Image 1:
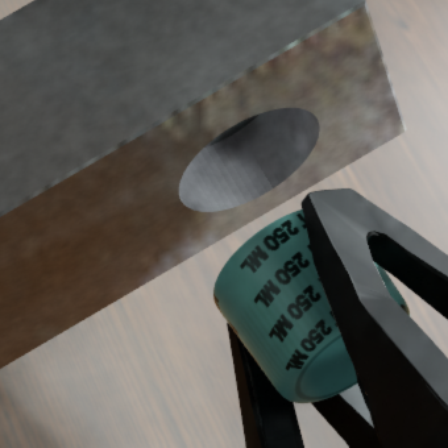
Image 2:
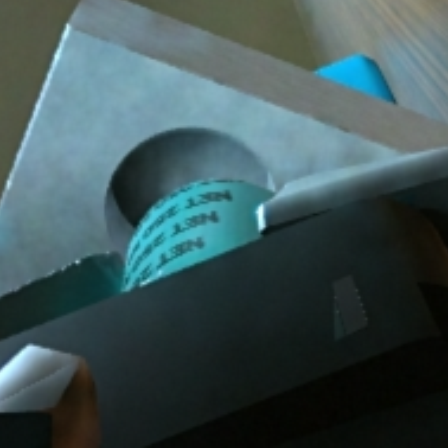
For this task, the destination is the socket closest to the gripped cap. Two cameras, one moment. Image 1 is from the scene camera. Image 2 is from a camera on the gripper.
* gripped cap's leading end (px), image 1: (278, 255)
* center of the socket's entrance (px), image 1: (249, 160)
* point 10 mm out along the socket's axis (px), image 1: (271, 196)
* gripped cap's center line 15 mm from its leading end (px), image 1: (315, 309)
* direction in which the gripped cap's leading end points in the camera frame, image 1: [-0.52, -0.71, 0.48]
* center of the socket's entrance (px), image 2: (191, 209)
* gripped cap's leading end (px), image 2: (224, 265)
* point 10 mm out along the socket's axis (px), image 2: (192, 231)
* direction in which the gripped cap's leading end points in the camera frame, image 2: [0.02, -0.21, 0.98]
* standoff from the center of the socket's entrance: 22.1 mm
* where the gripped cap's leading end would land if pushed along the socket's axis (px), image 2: (218, 211)
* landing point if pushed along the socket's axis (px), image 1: (230, 175)
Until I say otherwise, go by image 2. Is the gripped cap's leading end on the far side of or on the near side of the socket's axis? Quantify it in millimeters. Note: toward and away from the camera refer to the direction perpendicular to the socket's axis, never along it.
1.0 mm to the far side
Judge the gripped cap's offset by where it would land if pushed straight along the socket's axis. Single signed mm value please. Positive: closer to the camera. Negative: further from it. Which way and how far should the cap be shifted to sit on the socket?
1.0
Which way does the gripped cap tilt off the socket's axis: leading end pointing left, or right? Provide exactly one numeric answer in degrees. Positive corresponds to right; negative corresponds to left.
+4
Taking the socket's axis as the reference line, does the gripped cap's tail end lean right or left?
left
